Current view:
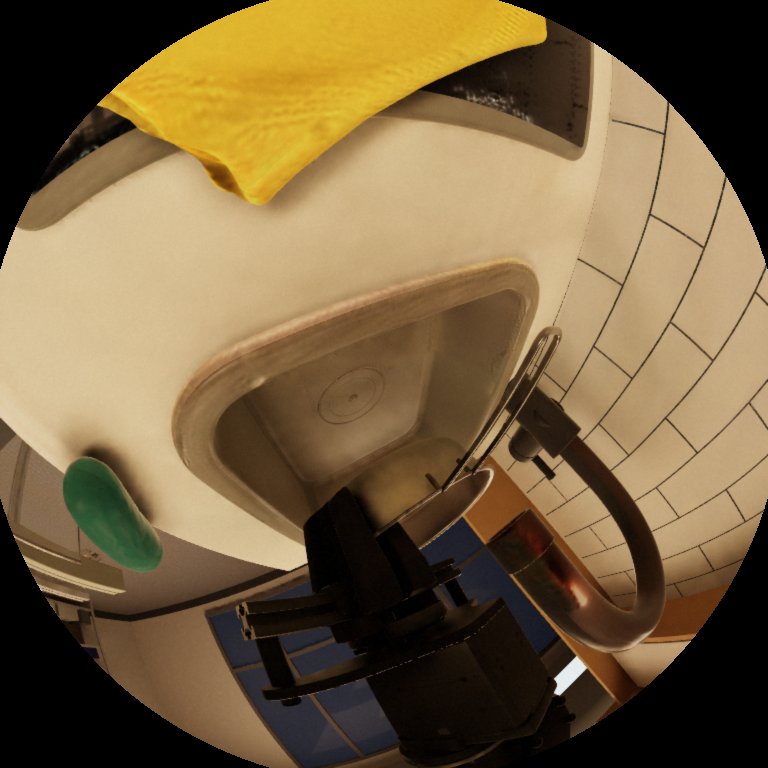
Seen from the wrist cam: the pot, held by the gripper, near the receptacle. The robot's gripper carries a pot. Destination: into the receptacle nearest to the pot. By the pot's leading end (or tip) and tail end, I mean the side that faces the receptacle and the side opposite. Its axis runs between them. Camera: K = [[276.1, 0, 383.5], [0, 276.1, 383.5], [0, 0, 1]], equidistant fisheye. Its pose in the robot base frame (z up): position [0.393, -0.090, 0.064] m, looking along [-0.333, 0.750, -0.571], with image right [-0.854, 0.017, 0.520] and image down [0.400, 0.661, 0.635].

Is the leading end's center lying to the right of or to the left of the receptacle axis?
left

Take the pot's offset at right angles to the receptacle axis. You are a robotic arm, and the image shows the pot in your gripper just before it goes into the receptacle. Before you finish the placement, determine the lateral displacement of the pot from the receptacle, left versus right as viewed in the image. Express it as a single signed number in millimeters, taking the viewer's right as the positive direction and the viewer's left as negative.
-14.0 mm

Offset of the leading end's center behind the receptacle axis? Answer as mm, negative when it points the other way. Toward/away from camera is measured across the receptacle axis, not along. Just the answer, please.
-20.3

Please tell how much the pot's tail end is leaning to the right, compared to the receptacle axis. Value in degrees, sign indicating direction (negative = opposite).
2

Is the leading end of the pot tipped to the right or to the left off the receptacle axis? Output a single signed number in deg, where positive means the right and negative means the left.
-2

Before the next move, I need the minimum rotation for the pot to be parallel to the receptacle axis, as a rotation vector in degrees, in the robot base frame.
[-5, 0, 0]

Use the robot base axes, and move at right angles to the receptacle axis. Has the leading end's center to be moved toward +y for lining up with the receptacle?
yes

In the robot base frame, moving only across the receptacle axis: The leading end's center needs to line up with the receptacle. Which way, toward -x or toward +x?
-x

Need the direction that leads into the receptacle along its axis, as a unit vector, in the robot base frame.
[0.00, 0.00, -1.00]

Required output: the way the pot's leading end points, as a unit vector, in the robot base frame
[0.01, 0.09, -1.00]

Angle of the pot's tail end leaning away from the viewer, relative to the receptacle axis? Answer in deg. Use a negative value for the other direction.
-5

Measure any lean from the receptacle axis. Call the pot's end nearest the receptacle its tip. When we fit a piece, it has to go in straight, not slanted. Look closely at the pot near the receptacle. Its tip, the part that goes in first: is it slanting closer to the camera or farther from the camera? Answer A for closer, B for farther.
B

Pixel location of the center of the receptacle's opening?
(402, 466)

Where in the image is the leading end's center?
(391, 491)

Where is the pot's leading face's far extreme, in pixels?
(406, 507)

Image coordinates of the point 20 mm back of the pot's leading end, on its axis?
(412, 519)

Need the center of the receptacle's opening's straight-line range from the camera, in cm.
18.0 cm

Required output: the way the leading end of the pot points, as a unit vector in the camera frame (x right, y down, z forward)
[-0.52, -0.57, 0.64]

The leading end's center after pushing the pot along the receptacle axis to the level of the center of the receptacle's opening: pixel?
(377, 469)

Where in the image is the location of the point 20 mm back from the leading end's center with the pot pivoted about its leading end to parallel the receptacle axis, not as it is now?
(412, 520)
